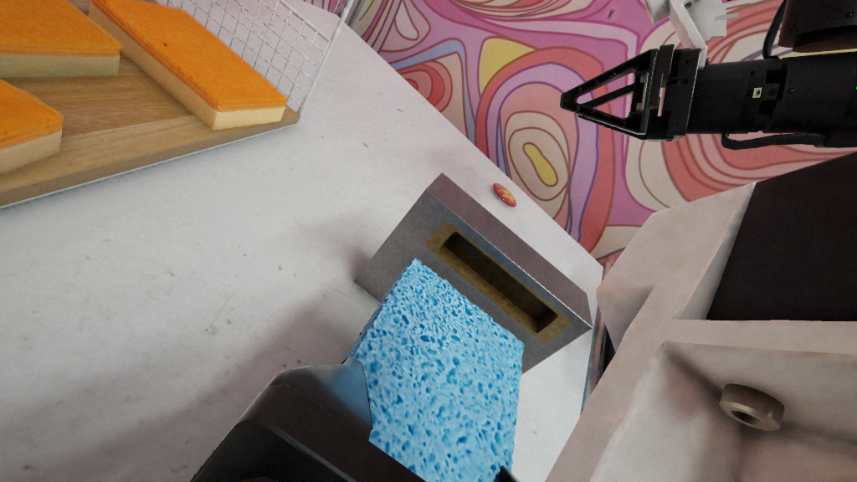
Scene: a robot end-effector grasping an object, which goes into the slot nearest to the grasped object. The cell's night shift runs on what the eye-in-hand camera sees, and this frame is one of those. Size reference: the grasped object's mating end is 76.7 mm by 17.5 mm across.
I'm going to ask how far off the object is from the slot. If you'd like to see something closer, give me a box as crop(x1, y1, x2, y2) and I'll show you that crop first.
crop(290, 112, 660, 482)
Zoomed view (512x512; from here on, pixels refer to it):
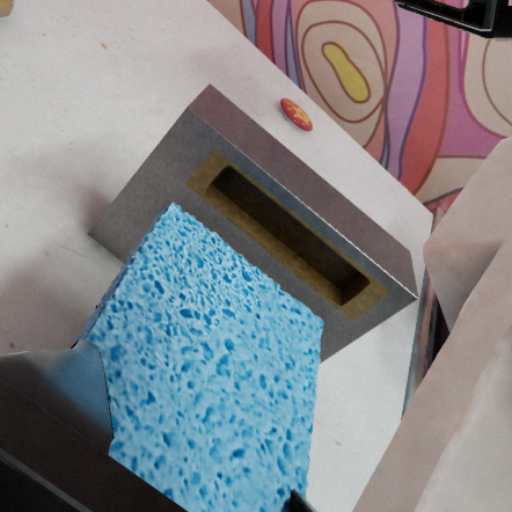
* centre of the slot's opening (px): (286, 237)

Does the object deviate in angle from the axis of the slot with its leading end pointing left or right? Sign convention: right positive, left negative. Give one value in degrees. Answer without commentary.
0.0
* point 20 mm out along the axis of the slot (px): (280, 264)
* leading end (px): (238, 270)

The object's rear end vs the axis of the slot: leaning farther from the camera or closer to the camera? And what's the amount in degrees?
farther, 3.9°

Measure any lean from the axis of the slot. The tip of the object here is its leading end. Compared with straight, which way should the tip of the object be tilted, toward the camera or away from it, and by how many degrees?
Away from the camera, 3.9°

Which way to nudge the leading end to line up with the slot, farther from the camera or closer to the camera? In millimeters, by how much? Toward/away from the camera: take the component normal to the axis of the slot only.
closer, 6 mm
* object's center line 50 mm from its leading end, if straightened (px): (205, 365)
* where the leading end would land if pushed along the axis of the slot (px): (248, 239)

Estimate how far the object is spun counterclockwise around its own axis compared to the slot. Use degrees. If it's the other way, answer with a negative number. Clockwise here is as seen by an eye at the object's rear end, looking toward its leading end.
-0.8

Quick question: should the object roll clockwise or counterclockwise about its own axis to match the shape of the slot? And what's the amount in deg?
counterclockwise, 0.8°
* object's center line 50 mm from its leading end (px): (203, 373)
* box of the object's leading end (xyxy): [154, 200, 321, 334]
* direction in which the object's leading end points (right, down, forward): [0.29, -0.48, 0.83]
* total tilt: 3.9°
